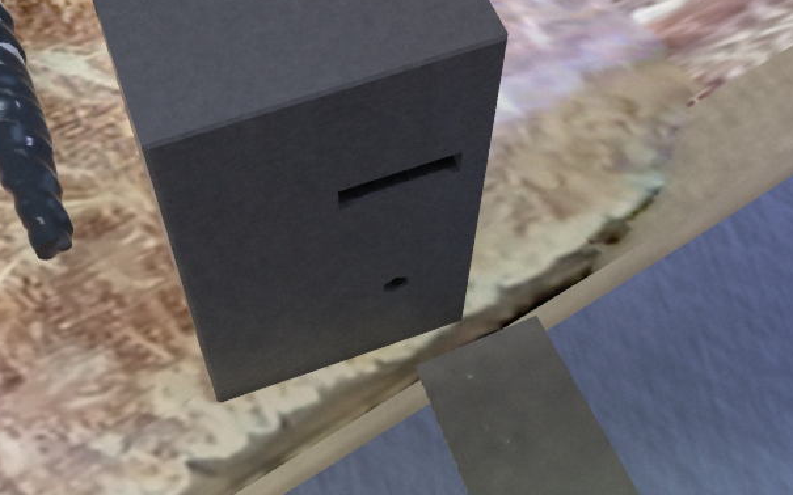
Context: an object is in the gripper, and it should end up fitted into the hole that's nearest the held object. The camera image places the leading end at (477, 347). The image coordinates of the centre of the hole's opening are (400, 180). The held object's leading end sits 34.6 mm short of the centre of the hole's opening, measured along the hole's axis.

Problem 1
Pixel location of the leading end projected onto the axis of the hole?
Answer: (477, 347)
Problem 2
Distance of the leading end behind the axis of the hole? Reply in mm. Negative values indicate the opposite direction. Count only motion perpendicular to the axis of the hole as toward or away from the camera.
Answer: +0.1
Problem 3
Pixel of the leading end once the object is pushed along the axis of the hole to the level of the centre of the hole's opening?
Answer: (400, 181)
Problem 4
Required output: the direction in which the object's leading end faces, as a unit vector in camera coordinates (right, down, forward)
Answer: [-0.33, -0.74, 0.59]
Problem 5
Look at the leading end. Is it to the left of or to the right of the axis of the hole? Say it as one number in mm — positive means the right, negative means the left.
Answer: 0.0
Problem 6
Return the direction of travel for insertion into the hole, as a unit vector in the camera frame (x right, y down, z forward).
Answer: [-0.33, -0.79, 0.51]
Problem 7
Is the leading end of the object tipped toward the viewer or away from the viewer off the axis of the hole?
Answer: Away
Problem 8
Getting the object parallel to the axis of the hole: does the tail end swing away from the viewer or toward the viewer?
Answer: Away
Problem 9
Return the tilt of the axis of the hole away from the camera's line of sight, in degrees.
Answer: 61
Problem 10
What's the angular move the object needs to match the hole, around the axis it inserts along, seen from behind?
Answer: 8 degrees clockwise
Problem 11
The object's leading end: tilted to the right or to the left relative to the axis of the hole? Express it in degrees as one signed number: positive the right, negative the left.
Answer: -1
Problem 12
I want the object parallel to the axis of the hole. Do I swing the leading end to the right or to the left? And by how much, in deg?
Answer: 1° right
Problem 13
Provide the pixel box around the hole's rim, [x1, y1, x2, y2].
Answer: [338, 151, 462, 209]
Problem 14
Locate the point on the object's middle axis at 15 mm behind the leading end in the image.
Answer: (516, 425)
